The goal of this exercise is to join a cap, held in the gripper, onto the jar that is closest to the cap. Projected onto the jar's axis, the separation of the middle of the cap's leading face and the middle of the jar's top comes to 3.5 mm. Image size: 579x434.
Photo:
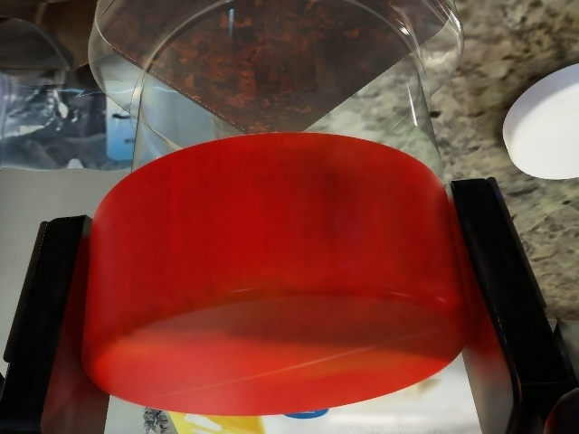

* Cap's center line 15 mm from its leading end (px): [278, 322]
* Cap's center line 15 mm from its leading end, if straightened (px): [277, 317]
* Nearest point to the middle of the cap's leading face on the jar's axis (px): [288, 225]
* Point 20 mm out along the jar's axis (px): [296, 318]
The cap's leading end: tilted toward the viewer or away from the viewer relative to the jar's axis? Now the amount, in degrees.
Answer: 6° toward
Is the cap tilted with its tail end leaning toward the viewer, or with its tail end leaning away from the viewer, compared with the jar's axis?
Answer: Away
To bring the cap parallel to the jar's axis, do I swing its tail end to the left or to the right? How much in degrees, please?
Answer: 1° left
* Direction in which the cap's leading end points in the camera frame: [-0.08, -0.86, 0.51]
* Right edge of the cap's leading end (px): [445, 221]
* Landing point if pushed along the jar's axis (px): [271, 217]
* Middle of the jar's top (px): [287, 208]
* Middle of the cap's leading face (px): [272, 234]
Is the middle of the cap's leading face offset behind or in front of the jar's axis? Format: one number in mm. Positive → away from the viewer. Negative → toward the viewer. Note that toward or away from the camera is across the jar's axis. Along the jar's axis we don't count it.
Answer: 2.3
